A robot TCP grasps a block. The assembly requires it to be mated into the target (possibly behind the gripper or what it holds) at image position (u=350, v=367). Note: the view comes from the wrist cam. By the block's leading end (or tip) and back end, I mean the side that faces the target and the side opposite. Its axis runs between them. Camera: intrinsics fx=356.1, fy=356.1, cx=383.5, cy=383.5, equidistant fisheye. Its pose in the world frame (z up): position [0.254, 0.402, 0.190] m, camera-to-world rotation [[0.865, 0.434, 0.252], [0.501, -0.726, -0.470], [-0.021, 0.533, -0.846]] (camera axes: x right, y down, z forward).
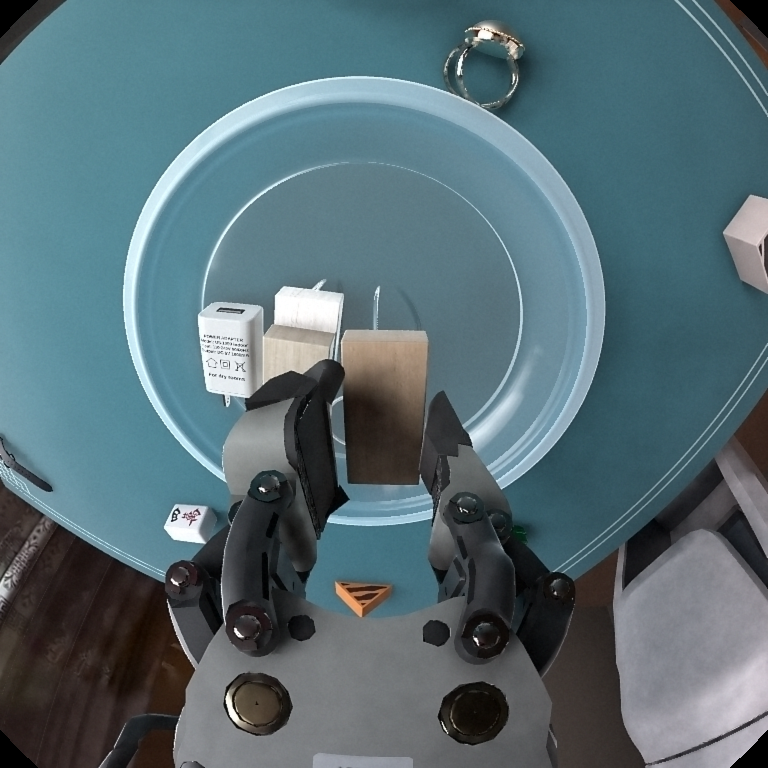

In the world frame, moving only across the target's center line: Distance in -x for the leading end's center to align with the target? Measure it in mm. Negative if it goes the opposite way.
16.1
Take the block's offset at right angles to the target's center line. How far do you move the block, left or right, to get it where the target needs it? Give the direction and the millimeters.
15.4 mm left
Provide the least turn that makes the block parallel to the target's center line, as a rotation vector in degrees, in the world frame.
[7, 4, 0]
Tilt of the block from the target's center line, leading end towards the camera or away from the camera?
away
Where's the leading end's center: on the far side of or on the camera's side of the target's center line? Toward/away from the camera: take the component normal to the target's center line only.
far side
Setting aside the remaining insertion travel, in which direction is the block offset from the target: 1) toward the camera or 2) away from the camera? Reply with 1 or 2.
2
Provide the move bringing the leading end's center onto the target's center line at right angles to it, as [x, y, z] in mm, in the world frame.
[-16.1, -1.5, 0.0]
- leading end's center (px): (384, 403)
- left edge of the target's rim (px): (140, 345)
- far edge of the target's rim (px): (340, 517)
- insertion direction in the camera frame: [0.02, -0.53, 0.85]
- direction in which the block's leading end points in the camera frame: [0.02, -0.41, 0.91]
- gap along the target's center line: 16.0 mm
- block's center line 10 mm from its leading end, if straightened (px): (384, 418)
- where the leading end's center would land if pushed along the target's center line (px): (385, 381)
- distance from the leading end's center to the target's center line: 16.2 mm
